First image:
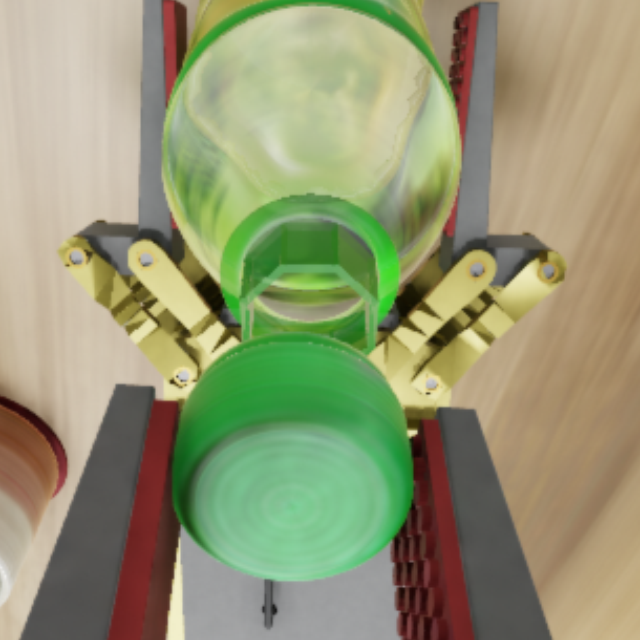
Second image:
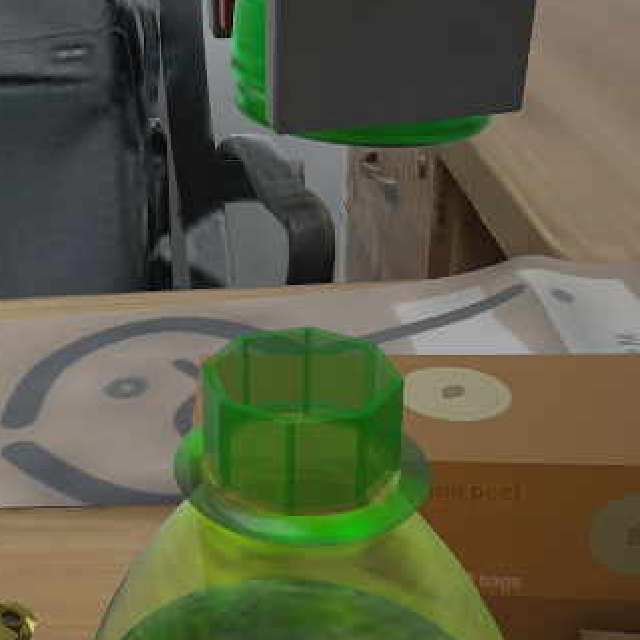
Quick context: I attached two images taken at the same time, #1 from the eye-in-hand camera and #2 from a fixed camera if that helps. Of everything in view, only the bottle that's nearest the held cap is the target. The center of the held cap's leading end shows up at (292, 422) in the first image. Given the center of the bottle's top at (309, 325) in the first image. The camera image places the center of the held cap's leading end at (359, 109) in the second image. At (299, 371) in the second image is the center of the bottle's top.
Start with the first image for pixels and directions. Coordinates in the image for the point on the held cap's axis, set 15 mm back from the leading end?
(291, 495)

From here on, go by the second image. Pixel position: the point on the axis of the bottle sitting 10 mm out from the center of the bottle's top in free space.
(300, 300)

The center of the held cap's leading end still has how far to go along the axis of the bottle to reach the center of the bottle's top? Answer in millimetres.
33 mm

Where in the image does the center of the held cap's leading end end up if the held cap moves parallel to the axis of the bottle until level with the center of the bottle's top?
(351, 356)

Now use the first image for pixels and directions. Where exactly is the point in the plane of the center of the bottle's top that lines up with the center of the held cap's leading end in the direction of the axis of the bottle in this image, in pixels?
(296, 288)

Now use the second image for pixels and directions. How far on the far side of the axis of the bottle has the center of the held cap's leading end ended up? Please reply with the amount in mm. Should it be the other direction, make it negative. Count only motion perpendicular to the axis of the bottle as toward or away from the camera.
4

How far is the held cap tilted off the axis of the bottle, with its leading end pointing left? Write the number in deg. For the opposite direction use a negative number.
6

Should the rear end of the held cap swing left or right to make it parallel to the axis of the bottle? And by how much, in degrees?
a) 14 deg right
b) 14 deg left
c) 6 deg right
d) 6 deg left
d
